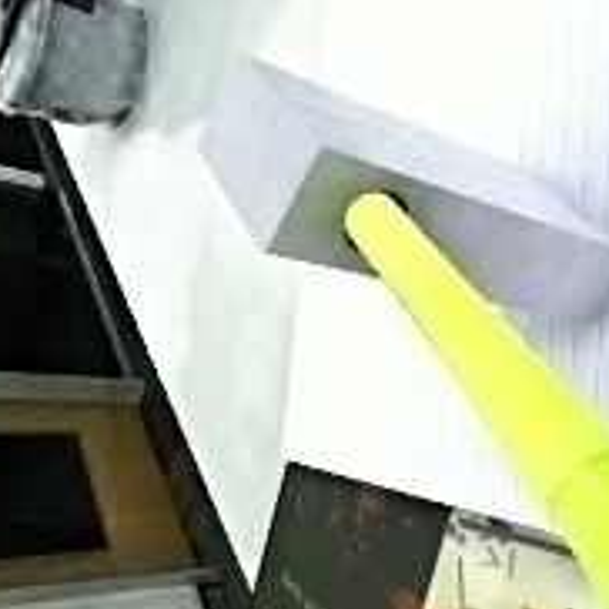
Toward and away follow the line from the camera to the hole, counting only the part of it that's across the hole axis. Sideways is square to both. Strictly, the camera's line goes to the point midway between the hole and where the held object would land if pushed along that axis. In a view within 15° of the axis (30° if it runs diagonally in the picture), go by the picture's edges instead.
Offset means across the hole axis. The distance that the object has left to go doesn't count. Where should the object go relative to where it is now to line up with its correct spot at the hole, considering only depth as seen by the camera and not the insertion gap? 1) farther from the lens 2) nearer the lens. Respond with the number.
1
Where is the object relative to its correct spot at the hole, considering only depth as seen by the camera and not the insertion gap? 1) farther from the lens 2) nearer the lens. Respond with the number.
2
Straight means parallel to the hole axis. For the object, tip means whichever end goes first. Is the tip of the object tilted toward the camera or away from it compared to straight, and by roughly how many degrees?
Away from the camera, 8°
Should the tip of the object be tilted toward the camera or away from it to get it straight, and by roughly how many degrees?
Toward the camera, 8°
